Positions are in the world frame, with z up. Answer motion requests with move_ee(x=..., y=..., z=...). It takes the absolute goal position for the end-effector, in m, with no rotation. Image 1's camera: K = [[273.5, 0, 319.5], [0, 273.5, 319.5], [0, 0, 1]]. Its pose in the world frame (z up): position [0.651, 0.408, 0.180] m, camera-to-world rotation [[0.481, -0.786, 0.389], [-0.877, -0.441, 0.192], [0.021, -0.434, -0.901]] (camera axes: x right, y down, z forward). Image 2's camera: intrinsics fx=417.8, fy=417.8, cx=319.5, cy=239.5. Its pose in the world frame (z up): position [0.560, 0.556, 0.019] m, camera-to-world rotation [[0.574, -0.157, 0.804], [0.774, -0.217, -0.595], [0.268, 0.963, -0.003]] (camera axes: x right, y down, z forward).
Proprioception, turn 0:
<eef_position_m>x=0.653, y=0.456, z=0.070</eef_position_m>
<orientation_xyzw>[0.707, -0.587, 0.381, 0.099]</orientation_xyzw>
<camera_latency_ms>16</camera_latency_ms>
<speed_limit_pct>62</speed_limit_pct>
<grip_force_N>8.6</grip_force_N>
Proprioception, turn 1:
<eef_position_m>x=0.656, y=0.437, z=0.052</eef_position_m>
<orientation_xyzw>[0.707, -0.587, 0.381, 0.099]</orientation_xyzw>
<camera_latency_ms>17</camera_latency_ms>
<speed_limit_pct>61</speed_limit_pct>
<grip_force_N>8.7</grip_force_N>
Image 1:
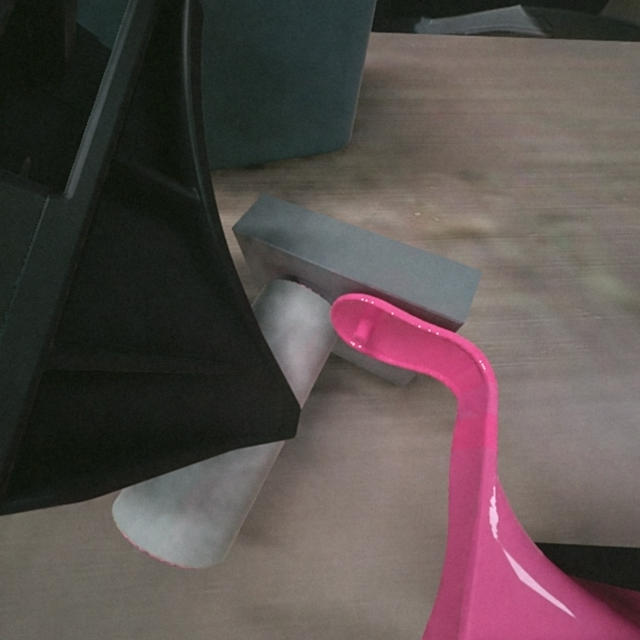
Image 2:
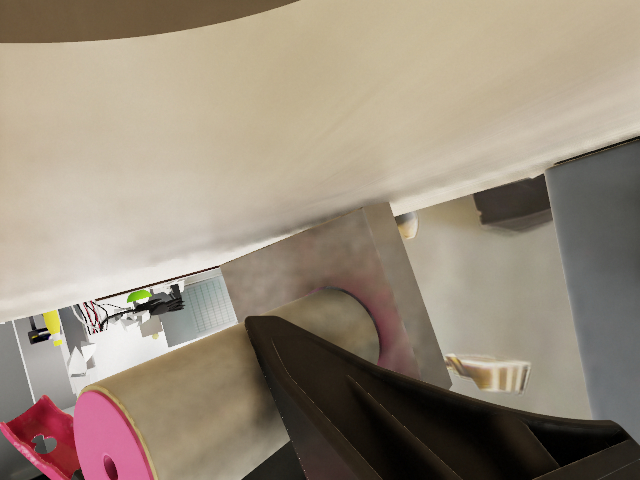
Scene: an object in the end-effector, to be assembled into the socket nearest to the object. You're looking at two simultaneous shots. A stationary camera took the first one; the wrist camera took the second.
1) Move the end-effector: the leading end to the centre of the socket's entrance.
move_ee(x=0.657, y=0.435, z=0.052)
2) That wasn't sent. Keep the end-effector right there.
move_ee(x=0.656, y=0.437, z=0.052)
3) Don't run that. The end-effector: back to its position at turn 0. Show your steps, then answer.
Now at x=0.656, y=0.437, z=0.052
Move by x=-0.003, y=0.019, z=0.018
x: 0.656 - 0.003 = 0.653
y: 0.437 + 0.019 = 0.456
z: 0.052 + 0.018 = 0.070
So: move_ee(x=0.653, y=0.456, z=0.070)
